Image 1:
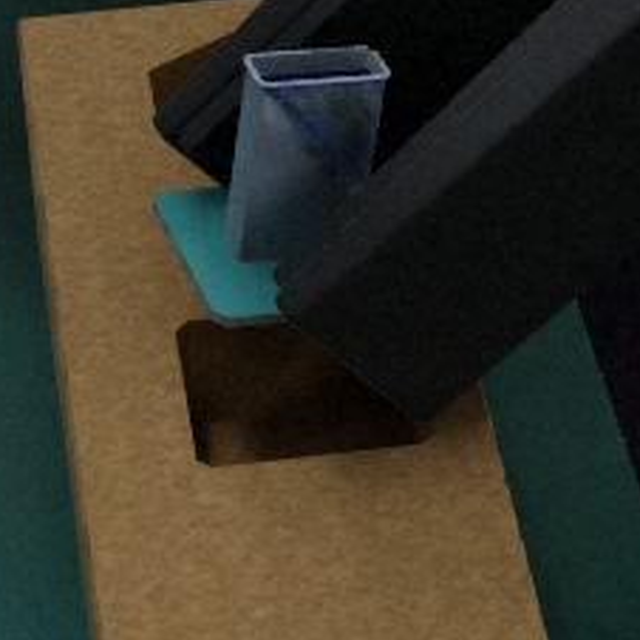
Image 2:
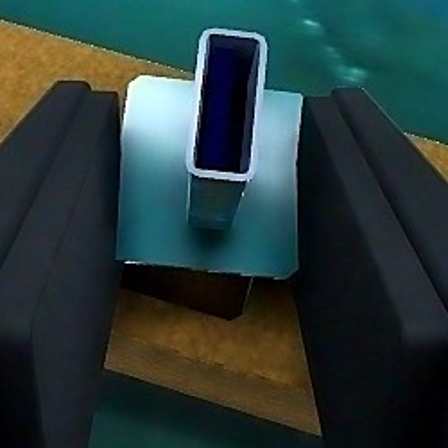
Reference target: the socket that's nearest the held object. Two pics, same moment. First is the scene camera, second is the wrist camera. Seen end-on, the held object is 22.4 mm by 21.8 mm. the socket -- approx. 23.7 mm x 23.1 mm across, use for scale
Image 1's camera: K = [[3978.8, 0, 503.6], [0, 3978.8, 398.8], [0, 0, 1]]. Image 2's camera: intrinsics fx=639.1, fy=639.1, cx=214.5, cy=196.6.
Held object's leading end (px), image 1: [288, 265]
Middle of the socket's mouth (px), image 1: [303, 381]
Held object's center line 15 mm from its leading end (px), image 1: [307, 137]
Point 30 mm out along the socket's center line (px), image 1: [291, 139]
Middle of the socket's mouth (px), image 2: [182, 217]
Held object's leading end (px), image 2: [210, 179]
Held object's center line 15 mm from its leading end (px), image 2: [218, 134]
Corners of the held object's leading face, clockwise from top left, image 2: [131, 82], [307, 103], [295, 282], [105, 262]
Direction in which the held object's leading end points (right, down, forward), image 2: [-0.06, 0.26, 0.96]
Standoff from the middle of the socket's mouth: 12.3 mm
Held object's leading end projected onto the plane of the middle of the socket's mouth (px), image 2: [205, 219]
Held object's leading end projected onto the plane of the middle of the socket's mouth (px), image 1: [293, 361]
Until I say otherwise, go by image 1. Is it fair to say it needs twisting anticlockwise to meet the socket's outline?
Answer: No
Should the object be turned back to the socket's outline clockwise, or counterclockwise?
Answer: clockwise
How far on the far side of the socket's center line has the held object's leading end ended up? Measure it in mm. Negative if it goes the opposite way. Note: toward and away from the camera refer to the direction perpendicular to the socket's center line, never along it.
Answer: 3.1
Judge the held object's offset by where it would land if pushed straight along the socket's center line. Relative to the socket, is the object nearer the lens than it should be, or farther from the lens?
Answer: Farther
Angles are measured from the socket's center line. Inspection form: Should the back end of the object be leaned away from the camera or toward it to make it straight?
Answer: The back end should be leaned 4° toward the camera.
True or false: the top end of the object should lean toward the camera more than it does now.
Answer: True
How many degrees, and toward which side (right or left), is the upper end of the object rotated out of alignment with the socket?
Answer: 9° to the right
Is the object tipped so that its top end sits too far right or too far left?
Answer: right
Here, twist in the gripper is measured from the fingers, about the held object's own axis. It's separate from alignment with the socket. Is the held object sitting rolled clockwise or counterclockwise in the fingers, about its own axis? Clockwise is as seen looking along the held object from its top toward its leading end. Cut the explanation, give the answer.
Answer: Clockwise
